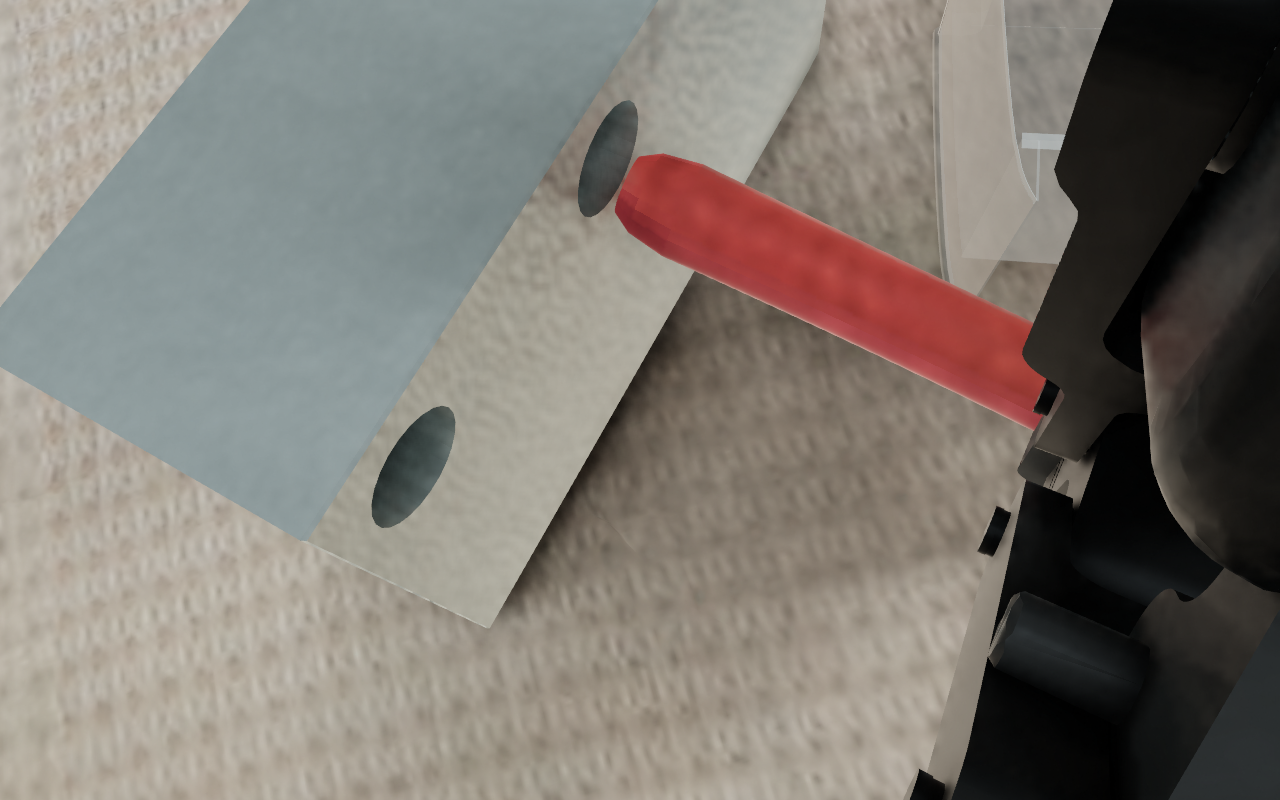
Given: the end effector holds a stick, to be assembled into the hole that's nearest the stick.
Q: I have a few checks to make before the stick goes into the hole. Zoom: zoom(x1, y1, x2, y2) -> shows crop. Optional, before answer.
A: zoom(560, 0, 980, 420)
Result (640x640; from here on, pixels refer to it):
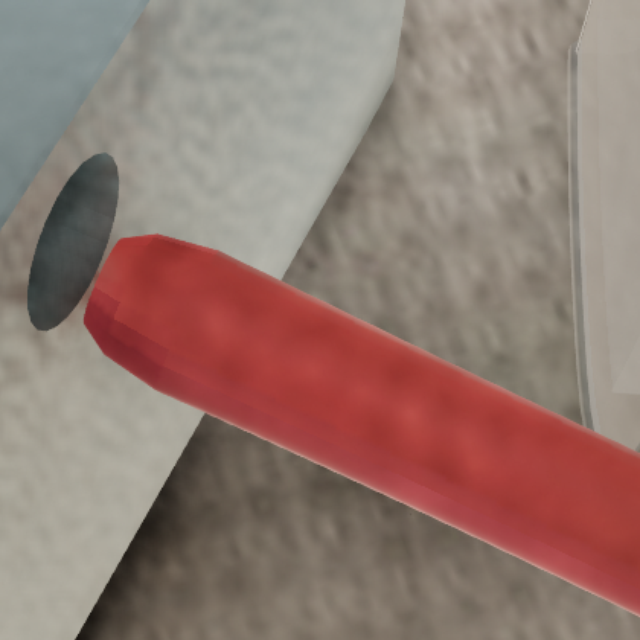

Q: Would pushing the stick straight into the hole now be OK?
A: Not yet. Swing the stick's tail end 3° up in the image and 11° toward the camera, pivoting on its leading end. Shift the stick 2.1 mm up in the image and 6.0 mm toward the camera. Then push it straight in.
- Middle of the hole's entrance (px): [74, 243]
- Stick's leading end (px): [102, 280]
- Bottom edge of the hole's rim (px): [40, 331]
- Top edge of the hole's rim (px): [109, 153]
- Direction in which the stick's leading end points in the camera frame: [-0.89, -0.45, 0.03]
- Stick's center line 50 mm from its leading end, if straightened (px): [584, 484]
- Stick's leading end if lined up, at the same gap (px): [91, 250]
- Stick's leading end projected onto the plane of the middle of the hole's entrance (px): [86, 273]
